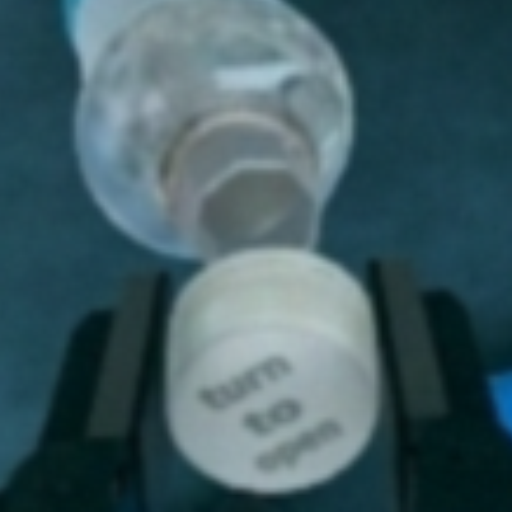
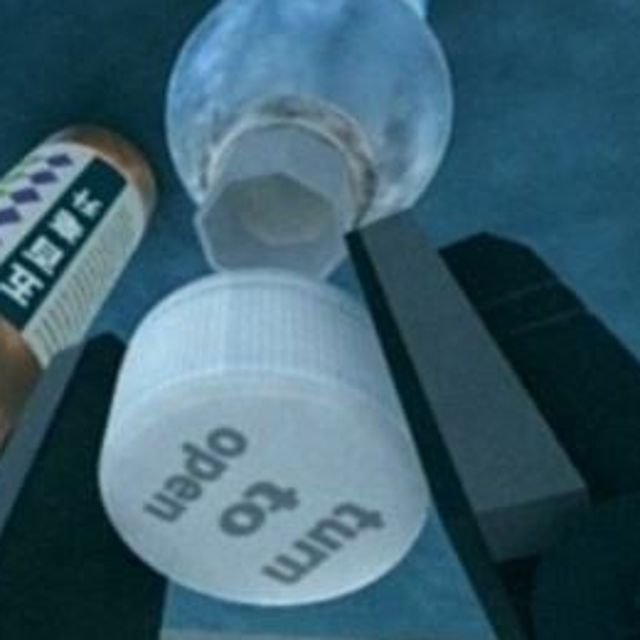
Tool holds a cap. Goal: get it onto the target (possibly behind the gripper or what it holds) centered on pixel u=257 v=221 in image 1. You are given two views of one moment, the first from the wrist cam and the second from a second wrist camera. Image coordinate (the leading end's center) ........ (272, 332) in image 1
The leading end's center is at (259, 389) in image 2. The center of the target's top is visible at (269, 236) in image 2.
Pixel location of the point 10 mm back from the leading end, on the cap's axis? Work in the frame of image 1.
(272, 380)
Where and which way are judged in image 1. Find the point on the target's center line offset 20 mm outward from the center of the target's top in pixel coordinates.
(280, 279)
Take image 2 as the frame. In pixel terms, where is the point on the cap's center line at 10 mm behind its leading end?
(257, 453)
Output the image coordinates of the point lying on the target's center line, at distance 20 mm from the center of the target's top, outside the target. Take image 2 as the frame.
(247, 316)
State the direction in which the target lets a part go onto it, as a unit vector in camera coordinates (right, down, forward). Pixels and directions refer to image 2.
[0.27, -0.61, 0.74]
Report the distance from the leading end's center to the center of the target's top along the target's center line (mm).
34 mm
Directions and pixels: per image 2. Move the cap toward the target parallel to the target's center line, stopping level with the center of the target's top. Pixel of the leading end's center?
(294, 229)
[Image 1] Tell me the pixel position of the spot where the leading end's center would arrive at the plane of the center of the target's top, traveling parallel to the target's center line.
(233, 224)
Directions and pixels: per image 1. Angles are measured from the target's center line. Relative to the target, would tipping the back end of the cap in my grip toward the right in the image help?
Yes
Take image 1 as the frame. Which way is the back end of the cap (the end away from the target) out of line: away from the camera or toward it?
Away from the camera
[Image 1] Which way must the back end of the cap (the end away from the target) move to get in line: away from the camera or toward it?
Toward it
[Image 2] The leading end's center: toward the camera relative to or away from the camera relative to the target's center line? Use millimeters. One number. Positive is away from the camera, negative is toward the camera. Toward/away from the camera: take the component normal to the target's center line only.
-2
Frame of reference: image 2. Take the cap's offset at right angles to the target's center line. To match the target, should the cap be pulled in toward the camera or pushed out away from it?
Pushed out
